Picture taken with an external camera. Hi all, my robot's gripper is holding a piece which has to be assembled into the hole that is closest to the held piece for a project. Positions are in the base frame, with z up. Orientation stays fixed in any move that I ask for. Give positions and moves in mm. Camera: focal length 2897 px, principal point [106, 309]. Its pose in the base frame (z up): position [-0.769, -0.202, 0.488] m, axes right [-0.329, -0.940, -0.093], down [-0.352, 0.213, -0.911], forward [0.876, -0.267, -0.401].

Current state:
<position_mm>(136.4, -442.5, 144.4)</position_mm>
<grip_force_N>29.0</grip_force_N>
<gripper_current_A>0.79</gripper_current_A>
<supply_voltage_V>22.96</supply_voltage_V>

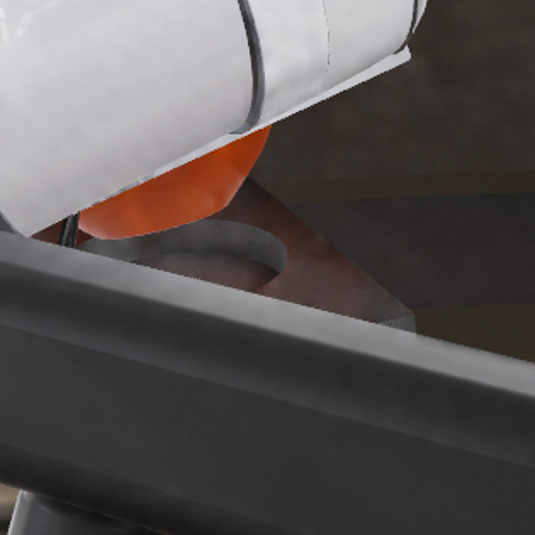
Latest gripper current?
0.79 A
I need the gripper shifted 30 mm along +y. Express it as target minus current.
(0.0, 30.0, 0.0)
